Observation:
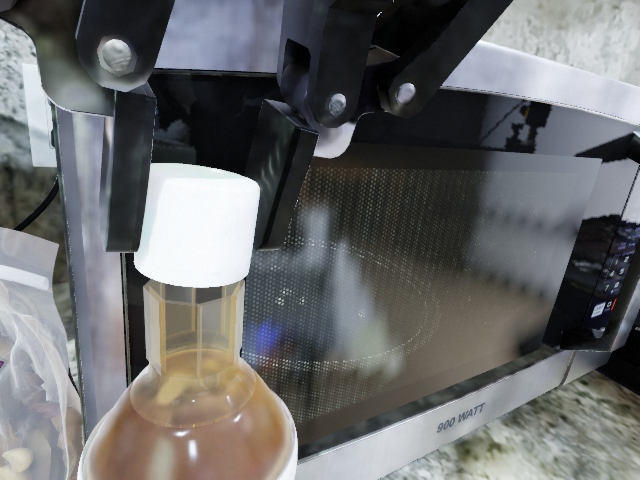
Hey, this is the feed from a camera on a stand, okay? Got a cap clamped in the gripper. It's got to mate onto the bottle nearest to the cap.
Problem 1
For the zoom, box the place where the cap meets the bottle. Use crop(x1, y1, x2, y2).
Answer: crop(80, 160, 270, 350)
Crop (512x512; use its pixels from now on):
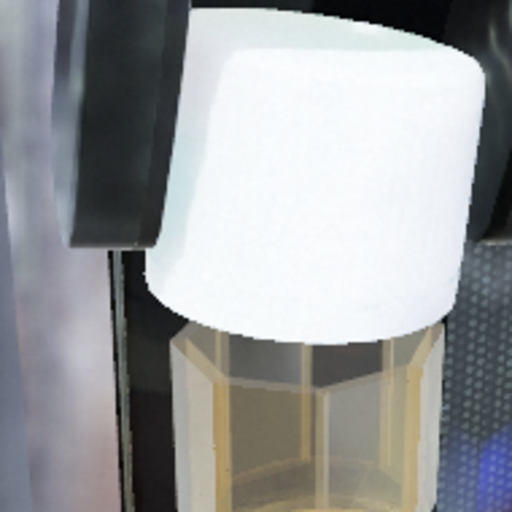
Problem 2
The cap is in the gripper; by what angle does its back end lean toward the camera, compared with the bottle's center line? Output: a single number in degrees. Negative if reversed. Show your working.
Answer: If it were straight, the cap would be seen about 67° from end-on
It's seen about 68° from end-on
Its back end leans 68 - 67 = 1° away from the camera, so its bottom points toward the camera
Final answer: -1
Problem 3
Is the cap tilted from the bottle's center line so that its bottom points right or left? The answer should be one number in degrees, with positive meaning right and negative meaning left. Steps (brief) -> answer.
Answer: Bottom at [307, 280]
20 mm back along its center line: [330, 87]
If it were straight, that would be at [308, 86]
The difference has a component of 21.7 px right
At about 10.94 px/mm, that's 21.7 / 10.94 = 2.0 mm
Its back end leans asin(2.0 / 20) = 6° that way, so its bottom points left
Final answer: -6
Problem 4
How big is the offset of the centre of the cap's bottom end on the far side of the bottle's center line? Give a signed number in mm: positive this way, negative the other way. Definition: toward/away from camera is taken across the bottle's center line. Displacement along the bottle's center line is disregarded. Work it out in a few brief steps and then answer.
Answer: Bottom at [307, 280], bottle at [313, 331]
Gap along the axis ≈ 3.9 mm
Pushed straight on, it lands at [307, 315]
Its miss has a component of 16.8 px away from the camera
Scale that way ≈ 4.25 px/mm
Offset = 16.8 / 4.25 = 4.0 mm
Final answer: 4.0
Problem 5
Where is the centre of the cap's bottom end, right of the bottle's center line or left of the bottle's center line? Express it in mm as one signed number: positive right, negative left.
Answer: -0.5
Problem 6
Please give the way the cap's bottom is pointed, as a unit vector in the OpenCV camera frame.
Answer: [-0.19, 0.94, 0.27]
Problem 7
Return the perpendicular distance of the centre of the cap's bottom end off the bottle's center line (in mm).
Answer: 4.0 mm
